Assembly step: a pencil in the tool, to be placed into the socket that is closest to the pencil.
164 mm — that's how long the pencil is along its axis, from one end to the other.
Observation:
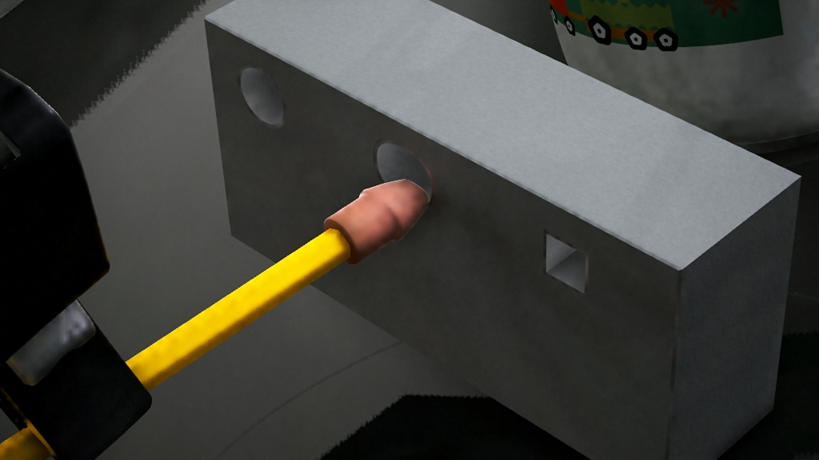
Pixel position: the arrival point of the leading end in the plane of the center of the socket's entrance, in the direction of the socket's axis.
(426, 185)

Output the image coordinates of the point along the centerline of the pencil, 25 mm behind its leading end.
(330, 249)

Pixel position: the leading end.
(418, 191)

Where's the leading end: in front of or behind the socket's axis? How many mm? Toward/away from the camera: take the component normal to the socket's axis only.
4.9 mm in front

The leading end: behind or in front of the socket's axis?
in front

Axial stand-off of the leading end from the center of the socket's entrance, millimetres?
2.5 mm

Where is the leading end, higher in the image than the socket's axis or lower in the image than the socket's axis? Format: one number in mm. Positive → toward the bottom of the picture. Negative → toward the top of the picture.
4.8

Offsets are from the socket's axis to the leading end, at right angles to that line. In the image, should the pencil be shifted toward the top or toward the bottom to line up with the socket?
Toward the top

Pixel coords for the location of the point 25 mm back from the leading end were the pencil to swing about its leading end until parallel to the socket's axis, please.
(336, 245)

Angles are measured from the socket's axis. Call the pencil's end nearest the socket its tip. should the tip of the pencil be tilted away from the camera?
yes

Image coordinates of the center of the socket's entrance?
(403, 174)
